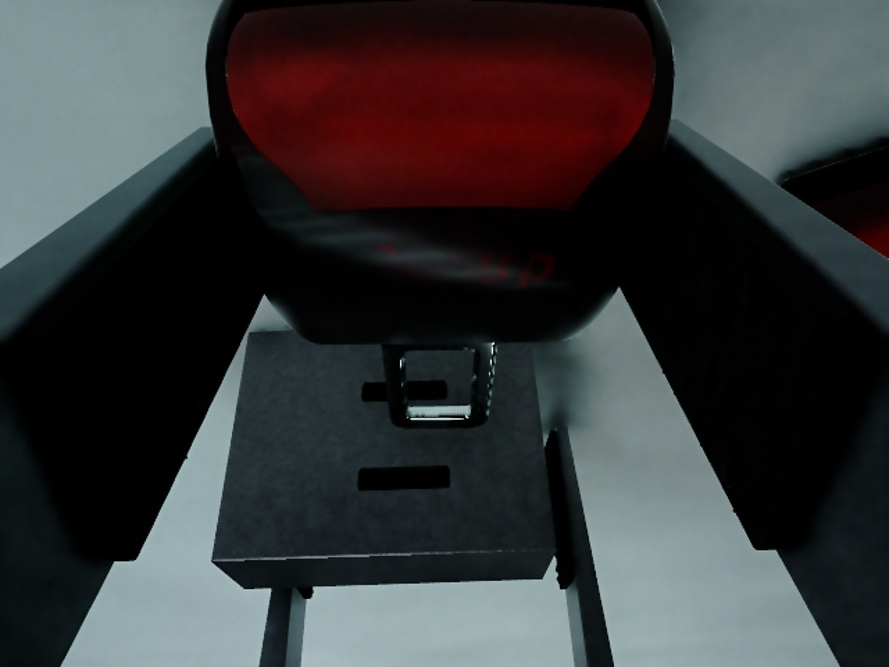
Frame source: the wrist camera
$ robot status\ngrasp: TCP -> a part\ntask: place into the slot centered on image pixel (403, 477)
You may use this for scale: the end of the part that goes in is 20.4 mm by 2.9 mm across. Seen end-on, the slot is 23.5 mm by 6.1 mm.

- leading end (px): (439, 423)
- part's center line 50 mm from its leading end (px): (439, 259)
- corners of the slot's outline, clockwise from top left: (358, 468), (449, 465), (450, 487), (357, 491)
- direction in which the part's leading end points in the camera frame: [-0.01, 0.61, 0.79]
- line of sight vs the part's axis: 29.5°
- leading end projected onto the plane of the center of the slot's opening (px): (441, 479)

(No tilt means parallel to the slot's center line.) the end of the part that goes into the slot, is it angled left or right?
left

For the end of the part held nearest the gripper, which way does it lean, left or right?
right

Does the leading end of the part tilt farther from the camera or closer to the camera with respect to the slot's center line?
closer

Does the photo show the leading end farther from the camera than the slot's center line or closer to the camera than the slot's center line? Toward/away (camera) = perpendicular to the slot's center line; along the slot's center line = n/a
closer

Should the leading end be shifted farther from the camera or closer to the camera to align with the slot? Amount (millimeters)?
farther, 2 mm

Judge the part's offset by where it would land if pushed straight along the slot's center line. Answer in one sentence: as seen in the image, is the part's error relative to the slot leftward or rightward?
Its error is rightward.

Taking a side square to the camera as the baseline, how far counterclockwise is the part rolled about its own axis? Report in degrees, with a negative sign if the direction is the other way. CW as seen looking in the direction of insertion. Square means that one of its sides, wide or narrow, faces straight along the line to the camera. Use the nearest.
1.1

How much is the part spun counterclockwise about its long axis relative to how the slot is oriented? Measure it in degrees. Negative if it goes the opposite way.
-0.5
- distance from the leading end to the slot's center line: 10 mm
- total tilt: 4.1°
